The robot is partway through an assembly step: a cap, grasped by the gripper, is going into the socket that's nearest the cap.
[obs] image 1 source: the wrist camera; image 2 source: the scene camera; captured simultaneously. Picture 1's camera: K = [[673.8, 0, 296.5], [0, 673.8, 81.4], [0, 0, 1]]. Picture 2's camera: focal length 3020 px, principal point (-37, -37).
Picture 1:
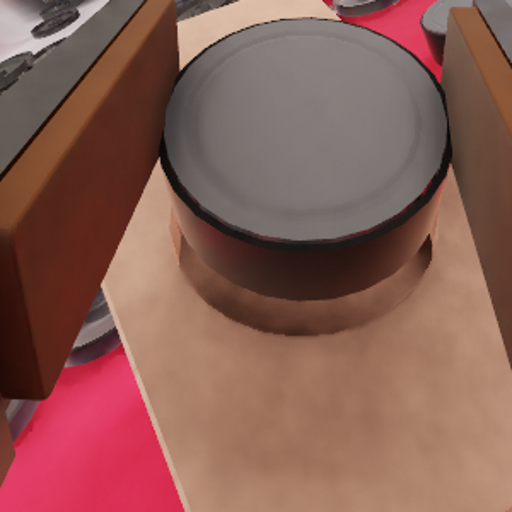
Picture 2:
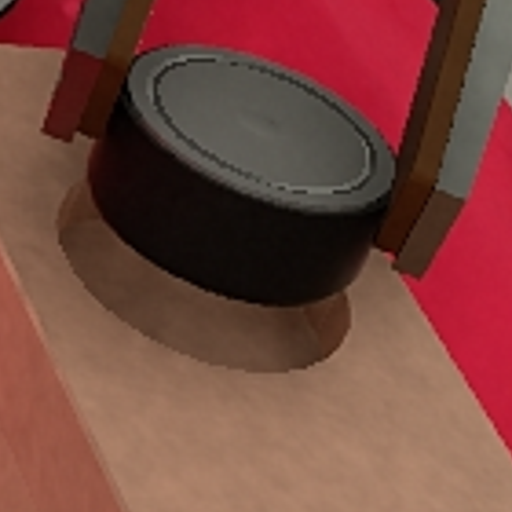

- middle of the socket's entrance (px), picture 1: (303, 207)
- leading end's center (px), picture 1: (305, 181)
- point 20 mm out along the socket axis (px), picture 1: (299, 108)
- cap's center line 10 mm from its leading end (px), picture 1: (305, 135)
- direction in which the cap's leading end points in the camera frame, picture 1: [0.01, 0.67, 0.74]
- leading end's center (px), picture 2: (220, 221)
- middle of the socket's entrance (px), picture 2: (204, 265)
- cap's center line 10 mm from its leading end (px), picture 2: (250, 151)
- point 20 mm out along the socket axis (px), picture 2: (266, 133)
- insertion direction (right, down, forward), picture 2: [-0.32, 0.81, 0.50]
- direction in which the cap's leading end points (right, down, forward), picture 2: [-0.31, 0.85, 0.43]
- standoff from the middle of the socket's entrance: 6 mm
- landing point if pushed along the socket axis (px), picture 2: (201, 262)
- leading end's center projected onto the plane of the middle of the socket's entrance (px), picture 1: (306, 209)

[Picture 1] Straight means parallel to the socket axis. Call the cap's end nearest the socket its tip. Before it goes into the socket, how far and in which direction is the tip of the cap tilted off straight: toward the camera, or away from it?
4° away from the camera

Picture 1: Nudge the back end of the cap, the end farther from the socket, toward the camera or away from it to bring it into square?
Away from it

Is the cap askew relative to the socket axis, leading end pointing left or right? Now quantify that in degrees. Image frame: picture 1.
left, 1°

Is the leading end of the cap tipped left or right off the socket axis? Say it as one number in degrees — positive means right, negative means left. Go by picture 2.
2

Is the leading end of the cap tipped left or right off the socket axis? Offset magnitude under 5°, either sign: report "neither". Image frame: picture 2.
neither

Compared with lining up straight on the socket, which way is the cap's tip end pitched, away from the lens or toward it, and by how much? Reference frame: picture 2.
Toward the lens, 4°

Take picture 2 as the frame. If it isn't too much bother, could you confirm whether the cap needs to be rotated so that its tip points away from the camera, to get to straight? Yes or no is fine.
Yes
